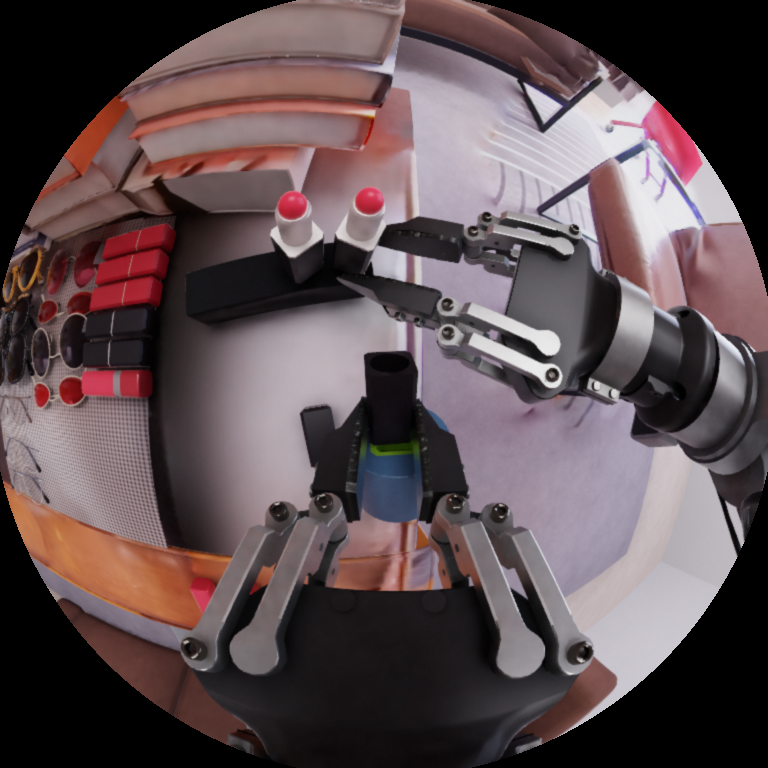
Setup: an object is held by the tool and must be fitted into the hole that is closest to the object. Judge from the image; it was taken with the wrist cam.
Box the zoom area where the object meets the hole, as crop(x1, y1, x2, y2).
crop(330, 320, 480, 470)
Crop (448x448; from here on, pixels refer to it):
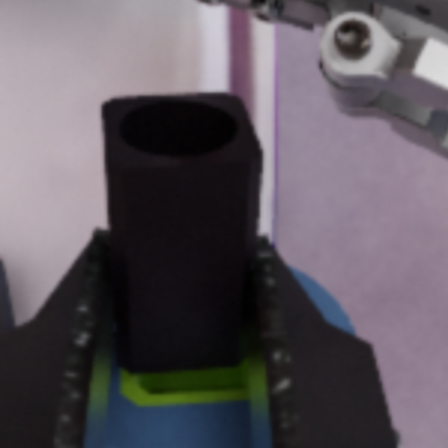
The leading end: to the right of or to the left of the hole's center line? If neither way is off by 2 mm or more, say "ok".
Left
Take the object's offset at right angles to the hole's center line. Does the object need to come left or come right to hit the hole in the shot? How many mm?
Right, 4 mm
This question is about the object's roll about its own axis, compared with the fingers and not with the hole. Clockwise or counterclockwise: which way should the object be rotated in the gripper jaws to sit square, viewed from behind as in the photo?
Clockwise
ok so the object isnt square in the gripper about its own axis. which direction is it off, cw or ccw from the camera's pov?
ccw
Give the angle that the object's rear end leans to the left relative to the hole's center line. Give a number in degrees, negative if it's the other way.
-1
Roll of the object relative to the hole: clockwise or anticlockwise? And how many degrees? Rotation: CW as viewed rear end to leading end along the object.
Anticlockwise, 3°
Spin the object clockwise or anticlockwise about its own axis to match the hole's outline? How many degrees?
Clockwise, 3°
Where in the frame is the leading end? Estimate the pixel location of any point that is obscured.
(177, 334)
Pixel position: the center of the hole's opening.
(201, 342)
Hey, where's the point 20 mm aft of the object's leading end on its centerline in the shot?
(178, 237)
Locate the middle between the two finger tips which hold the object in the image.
(179, 248)
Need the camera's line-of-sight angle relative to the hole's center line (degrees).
45°
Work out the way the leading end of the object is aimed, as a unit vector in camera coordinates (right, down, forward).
[0.01, 0.84, 0.54]
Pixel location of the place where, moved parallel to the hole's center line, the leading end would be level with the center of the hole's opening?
(178, 341)
